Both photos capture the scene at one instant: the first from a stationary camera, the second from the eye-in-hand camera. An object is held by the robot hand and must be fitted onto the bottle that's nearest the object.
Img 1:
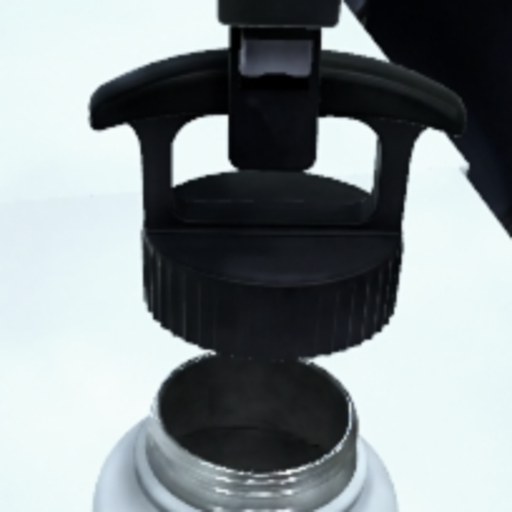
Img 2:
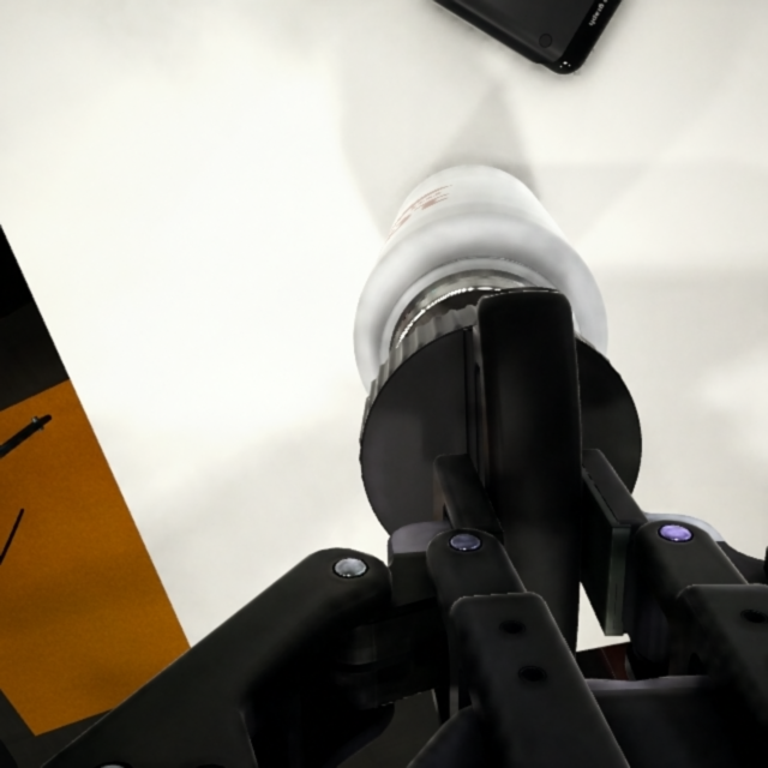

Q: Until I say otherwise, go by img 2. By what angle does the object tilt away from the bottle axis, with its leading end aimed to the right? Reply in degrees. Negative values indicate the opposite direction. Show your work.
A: Leading end at (488, 426)
50 mm back along its center line: (521, 511)
If it were straight, that would be at (498, 518)
The difference has a component of 24.3 px to the right
At about 4.82 px/mm, that's 24.3 / 4.82 = 5.0 mm
Its rear end leans asin(5.0 / 50) = 6° that way, so its leading end points to the left
So: -6

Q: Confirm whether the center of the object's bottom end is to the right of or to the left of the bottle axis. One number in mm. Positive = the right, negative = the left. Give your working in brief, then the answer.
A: Leading end at (488, 426), bottle at (482, 375)
Gap along the axis ≈ 38.2 mm
Pushed straight on, it lands at (484, 379)
Its miss has a component of 1.2 px to the right
Scale that way ≈ 3.22 px/mm
Offset = 1.2 / 3.22 = 0.4 mm
So: +0.4

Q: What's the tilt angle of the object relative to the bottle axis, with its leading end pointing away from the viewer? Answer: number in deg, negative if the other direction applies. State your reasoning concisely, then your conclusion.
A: If it were straight, the object would be seen about 23° from end-on
It's seen about 22° from end-on
Its rear end leans 23 - 22 = 1° toward the viewer, so its leading end points away from the viewer
So: +1

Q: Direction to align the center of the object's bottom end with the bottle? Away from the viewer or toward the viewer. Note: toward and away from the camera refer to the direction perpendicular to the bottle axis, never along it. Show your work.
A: Img 2: leading end at (488, 426), bottle at (482, 375)
Img 1: leading end at (269, 295), bottle at (255, 406)
Let g be the gap along the axis, d the offset away from img 2's camera, and s the offset to the right in img 2
s ≈ 0.4 mm
In img 2 it looks 13.8 mm out along the axis: 0.33 g + 0.94 d = 13.8
In img 1 it looks 30.1 mm out along the axis: 0.78 g + 0.1 d + 0.62 s = 30.1
Solving: g = 38.1 mm, d = 1.3 mm
So: toward

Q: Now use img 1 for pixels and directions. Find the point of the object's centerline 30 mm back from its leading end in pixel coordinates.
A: (274, 196)

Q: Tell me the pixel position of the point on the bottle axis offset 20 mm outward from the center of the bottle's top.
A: (260, 350)

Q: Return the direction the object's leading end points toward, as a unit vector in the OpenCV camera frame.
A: [-0.05, 0.90, 0.44]

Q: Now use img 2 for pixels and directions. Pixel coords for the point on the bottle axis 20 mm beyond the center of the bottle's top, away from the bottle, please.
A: (484, 398)

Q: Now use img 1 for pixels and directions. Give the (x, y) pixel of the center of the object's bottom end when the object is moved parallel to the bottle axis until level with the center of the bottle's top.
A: (259, 406)

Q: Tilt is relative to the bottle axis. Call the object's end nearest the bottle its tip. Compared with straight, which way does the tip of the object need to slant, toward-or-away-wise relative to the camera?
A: Away from the camera

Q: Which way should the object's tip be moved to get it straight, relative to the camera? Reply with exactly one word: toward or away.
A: away

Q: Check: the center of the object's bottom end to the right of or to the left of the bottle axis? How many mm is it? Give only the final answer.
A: right, 1.2 mm

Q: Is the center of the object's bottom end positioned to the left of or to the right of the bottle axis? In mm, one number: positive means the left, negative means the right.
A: -1.2

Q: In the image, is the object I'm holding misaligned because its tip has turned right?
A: Yes
